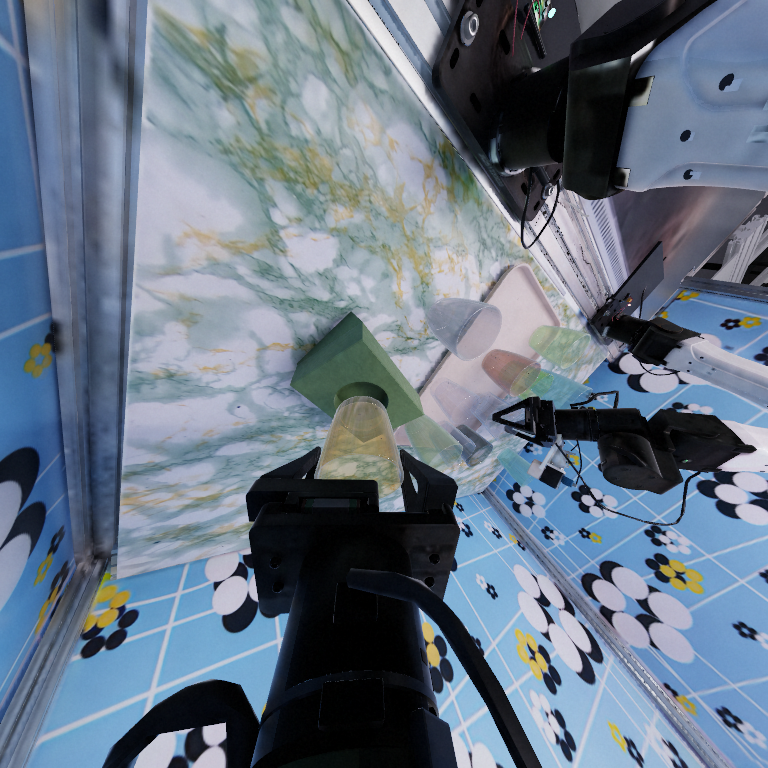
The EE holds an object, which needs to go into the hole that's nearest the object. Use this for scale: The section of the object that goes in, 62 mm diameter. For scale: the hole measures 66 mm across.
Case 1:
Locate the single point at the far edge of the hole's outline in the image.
(361, 420)

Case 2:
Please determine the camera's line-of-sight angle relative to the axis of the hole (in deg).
45 deg

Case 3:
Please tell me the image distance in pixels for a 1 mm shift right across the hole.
0.8

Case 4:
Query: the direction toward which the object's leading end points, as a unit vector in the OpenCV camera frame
[-0.07, -0.60, 0.80]

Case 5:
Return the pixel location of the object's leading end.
(361, 413)

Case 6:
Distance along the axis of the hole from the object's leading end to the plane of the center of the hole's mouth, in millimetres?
24.2 mm

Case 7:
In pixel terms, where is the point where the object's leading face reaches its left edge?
(336, 413)

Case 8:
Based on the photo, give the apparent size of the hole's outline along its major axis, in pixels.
55 px

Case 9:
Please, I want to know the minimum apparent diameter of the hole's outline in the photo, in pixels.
39 px

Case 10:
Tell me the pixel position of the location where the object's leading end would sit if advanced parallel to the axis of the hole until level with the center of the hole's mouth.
(361, 398)

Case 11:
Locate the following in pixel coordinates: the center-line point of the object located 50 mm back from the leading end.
(360, 451)

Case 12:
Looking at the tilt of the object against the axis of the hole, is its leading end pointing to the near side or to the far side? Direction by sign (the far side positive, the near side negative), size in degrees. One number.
3

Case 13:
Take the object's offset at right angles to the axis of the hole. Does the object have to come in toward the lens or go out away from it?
out

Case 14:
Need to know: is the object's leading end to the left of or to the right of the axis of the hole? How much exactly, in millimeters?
right, 0.2 mm
